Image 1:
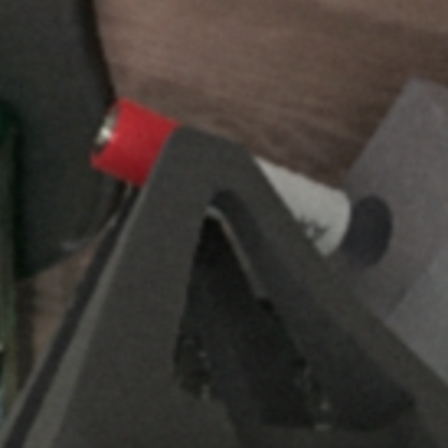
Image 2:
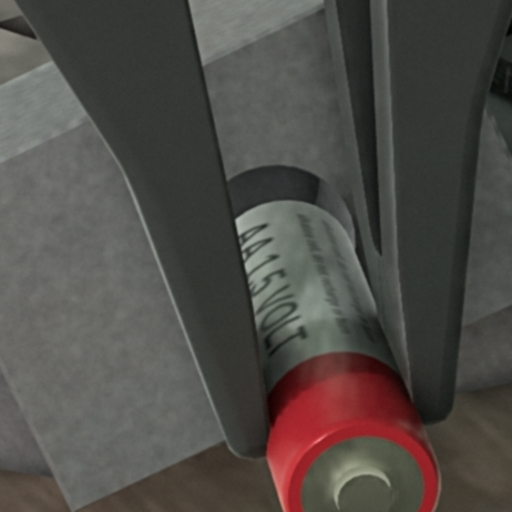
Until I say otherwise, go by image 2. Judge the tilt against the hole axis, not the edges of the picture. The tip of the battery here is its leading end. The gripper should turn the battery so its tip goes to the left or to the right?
So the tip goes to the right.

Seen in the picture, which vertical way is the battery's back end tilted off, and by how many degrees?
Down, 10.6°
